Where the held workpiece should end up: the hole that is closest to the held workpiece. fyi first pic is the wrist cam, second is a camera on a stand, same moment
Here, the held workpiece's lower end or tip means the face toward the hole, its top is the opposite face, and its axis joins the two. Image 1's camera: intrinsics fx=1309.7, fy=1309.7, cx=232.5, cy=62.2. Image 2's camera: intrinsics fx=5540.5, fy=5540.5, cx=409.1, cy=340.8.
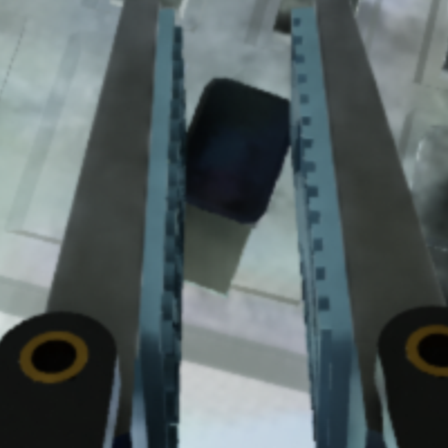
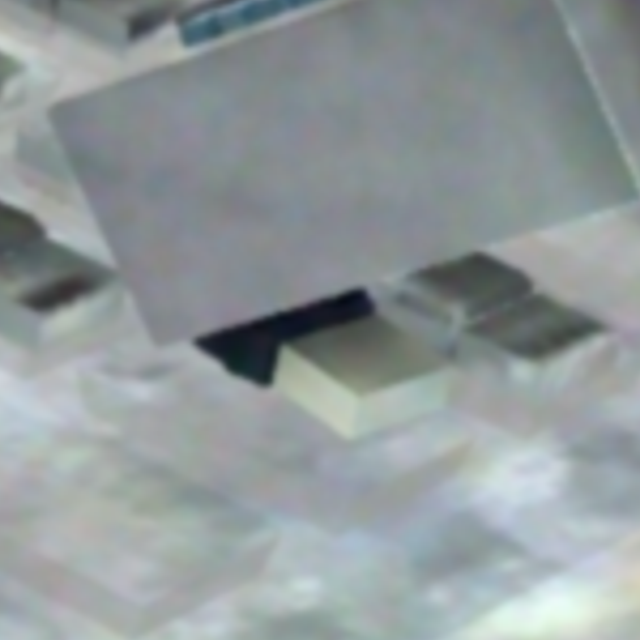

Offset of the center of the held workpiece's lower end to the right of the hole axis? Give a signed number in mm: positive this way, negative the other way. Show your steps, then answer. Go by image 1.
Lower end at (222, 190), hole at (270, 182)
Gap along the axis ≈ 8.1 mm
Pushed straight in, it lands at (225, 206)
Its miss has a component of 47.5 px to the left
Scale that way ≈ 6.62 px/mm
Offset = 47.5 / 6.62 = 7.2 mm
Answer: -7.2
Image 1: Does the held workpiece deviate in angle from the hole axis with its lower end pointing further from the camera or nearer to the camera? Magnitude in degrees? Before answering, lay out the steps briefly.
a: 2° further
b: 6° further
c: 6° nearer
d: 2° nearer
If it were straight, the held workpiece would be seen about 17° from end-on
It's seen about 11° from end-on
Its top leans 17 - 11 = 6° nearer to the camera, so its lower end points further from the camera
Answer: b
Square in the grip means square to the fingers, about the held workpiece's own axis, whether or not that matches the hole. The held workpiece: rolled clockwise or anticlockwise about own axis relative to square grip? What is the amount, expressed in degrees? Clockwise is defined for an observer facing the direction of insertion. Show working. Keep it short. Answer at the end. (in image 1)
Across its lower end, its midline runs from (176, 173) to (269, 207)
Square in the fingers, that would run from (173, 191) to (272, 189)
So it's rolled about 21° clockwise
Answer: clockwise, 21°
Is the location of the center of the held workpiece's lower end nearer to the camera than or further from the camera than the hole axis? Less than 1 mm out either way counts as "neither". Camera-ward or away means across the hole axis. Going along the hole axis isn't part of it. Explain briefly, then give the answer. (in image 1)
Image 1: lower end at (222, 190), hole at (270, 182)
Image 2: lower end at (283, 359), hole at (273, 396)
Let g be the gap along the axis, d the offset away from image 1's camera, and s the offset to the right in image 1
s ≈ -7.2 mm
In image 1 it looks -1.0 mm out along the axis: 0.3 g + 0.95 d + 0.06 s = -1.0
In image 2 it looks 3.4 mm out along the axis: 0.88 g + 0.16 d + 0.45 s = 3.4
Solving: g = 8.1 mm, d = -3.2 mm
Answer: nearer
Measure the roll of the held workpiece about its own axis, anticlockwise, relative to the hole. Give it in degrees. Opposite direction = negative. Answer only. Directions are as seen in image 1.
-5
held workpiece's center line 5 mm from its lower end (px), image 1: (222, 183)
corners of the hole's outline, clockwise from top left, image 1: (237, 65), (359, 93), (306, 307), (177, 274)
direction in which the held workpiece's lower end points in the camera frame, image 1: [0.01, 0.28, 0.96]
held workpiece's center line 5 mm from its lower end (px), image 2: (293, 312)
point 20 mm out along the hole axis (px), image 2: (290, 202)
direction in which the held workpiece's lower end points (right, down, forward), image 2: [-0.20, 0.85, 0.48]
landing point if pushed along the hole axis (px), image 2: (276, 438)
